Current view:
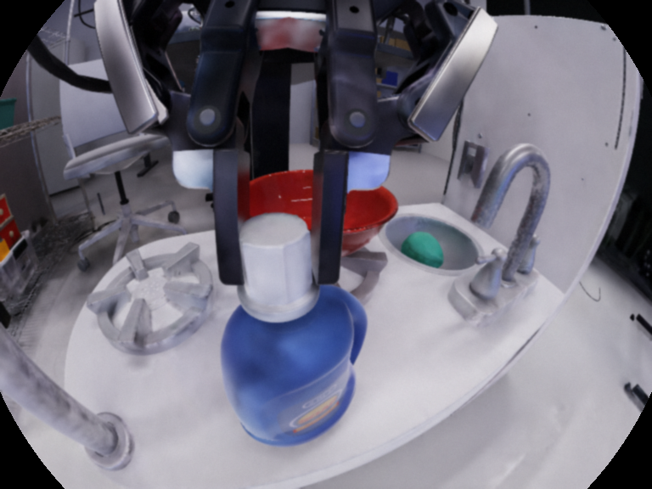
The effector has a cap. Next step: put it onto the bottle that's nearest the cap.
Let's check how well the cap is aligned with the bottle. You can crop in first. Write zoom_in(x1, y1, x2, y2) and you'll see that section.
zoom_in(200, 200, 410, 410)
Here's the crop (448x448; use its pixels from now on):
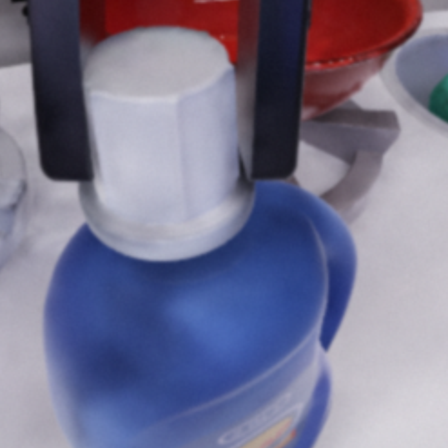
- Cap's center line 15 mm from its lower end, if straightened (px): (161, 114)
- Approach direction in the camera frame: [-0.06, 0.84, 0.54]
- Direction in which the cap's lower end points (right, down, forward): [-0.03, 0.84, 0.54]
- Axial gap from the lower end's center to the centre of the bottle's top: 4.4 mm
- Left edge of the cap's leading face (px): (83, 202)
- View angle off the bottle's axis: 43°
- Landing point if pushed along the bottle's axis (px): (170, 216)
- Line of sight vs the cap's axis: 46°
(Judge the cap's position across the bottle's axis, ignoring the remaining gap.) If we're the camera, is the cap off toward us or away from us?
away from us
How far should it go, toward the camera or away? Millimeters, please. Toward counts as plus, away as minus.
+1.6 mm
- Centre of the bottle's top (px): (183, 222)
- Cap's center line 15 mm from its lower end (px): (158, 115)
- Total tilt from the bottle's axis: 1°
